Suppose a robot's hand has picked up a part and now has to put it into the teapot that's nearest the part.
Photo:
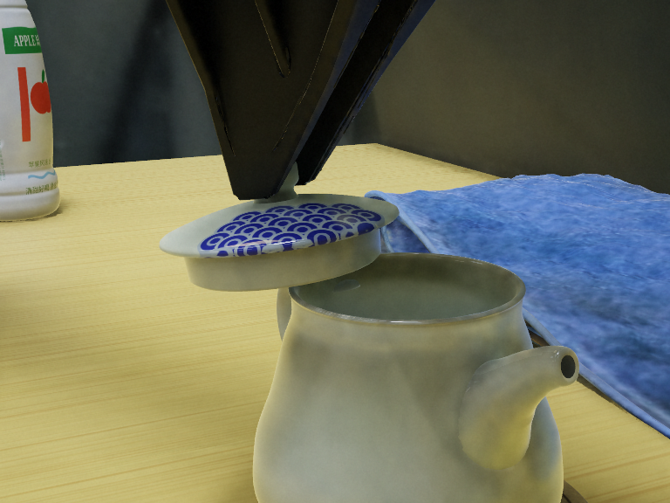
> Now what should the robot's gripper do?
Tilt the part's upper end 6 deg right and 3 deg toward the camera, pivoting on its bottom. Move the part 31.7 mm right and 2.2 mm toward the camera. Then guide it straight in.
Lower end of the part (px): (285, 266)
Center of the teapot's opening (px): (405, 282)
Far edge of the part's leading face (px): (292, 246)
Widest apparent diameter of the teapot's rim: 221 px
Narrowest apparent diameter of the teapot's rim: 65 px
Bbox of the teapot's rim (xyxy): [296, 253, 517, 319]
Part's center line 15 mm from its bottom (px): (277, 210)
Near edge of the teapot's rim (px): (415, 319)
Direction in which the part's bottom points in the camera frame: [0.13, 0.97, 0.20]
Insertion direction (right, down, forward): [0.02, 0.97, 0.26]
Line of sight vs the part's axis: 78 deg
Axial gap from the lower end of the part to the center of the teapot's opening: 4.5 mm
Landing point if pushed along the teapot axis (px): (286, 282)
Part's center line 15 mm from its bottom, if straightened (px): (283, 210)
